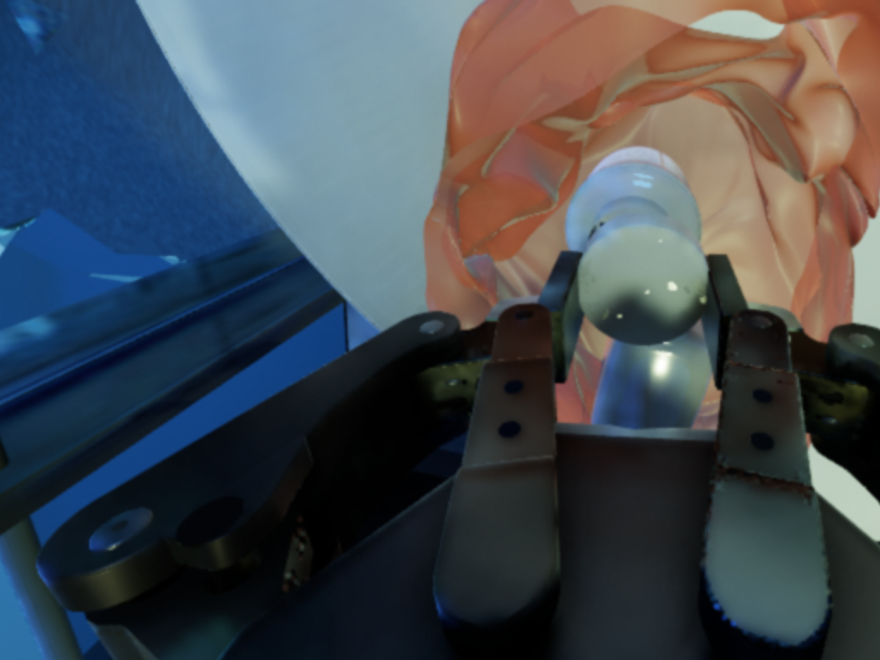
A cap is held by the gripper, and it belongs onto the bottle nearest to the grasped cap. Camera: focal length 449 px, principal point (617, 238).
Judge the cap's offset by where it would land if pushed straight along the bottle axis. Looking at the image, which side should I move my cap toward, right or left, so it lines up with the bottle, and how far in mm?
Left, 4.8 mm
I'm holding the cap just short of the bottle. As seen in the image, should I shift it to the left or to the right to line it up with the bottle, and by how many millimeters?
To the left, 4.8 mm
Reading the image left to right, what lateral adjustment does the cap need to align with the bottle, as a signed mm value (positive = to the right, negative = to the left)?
-4.8 mm
